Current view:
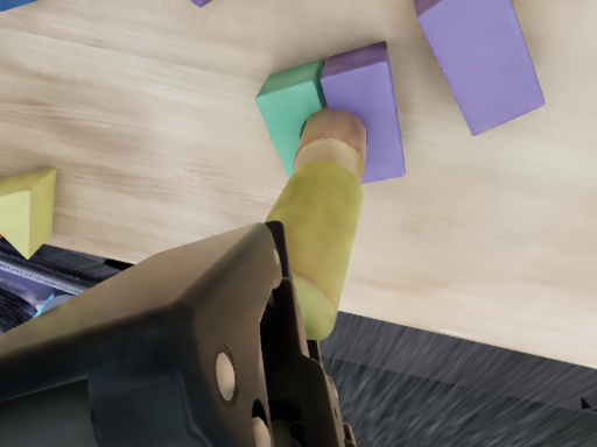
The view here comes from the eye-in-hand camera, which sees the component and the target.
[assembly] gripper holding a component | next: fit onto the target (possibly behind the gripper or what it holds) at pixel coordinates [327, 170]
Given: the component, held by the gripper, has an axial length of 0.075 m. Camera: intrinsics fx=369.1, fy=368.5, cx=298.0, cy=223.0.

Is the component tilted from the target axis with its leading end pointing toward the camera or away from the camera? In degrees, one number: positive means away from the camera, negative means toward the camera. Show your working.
If it were straight, the component would be seen about 37° from end-on
It's seen about 34° from end-on
Its back end leans 37 - 34 = 3° toward the camera, so its leading end points away from the camera
So: +3

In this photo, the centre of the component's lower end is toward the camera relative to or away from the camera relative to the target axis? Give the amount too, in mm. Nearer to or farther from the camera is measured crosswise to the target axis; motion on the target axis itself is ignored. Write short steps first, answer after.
Leading end at [324, 194], target at [327, 170]
Gap along the axis ≈ 24.7 mm
Pushed straight on, it lands at [329, 167]
Its miss has a component of 3.3 px toward the camera
Scale that way ≈ 1.55 px/mm
Offset = 3.3 / 1.55 = 2.1 mm
So: 2.1 mm toward

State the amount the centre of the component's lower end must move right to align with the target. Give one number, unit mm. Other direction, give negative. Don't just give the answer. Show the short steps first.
Leading end at [324, 194], target at [327, 170]
Gap along the axis ≈ 24.7 mm
Pushed straight on, it lands at [329, 167]
Its miss has a component of 1.4 px right
Scale that way ≈ 1.83 px/mm
Offset = 1.4 / 1.83 = 0.8 mm
So: -0.8

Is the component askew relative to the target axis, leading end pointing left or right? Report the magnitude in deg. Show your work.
Leading end at [324, 194]
50 mm back along its center line: [297, 261]
If it were straight, that would be at [311, 270]
The difference has a component of 14.6 px left
At about 2.55 px/mm, that's 14.6 / 2.55 = 5.7 mm
Its back end leans asin(5.7 / 50) = 7° that way, so its leading end points right
So: 7° right
